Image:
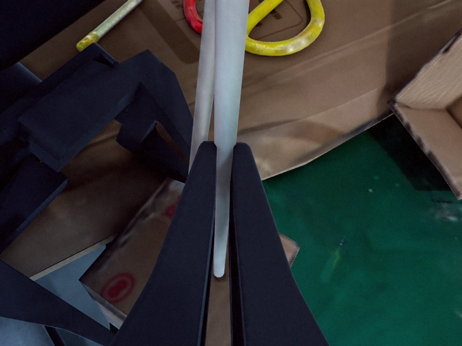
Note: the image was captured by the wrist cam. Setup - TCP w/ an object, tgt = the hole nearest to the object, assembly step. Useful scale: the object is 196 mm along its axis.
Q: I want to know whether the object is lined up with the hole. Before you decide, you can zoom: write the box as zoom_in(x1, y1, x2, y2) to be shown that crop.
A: zoom_in(170, 230, 270, 330)
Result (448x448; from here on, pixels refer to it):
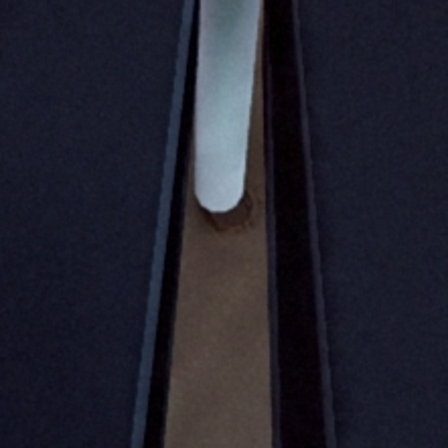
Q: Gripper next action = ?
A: Swing the object's top 2 degrees right and 4 degrees away from the camera, pivoting on its bottom. Shift the object 1.5 mm right. Then push it straight in.
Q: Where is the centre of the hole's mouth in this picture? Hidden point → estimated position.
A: [230, 205]
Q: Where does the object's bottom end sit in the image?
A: [218, 189]
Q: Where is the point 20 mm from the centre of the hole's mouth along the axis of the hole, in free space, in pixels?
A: [247, 136]
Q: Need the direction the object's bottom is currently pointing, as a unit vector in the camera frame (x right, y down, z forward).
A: [-0.04, 0.49, 0.87]
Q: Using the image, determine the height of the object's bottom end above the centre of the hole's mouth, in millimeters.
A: 4.9
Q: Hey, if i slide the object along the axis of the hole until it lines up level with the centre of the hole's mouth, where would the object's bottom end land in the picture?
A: [215, 205]
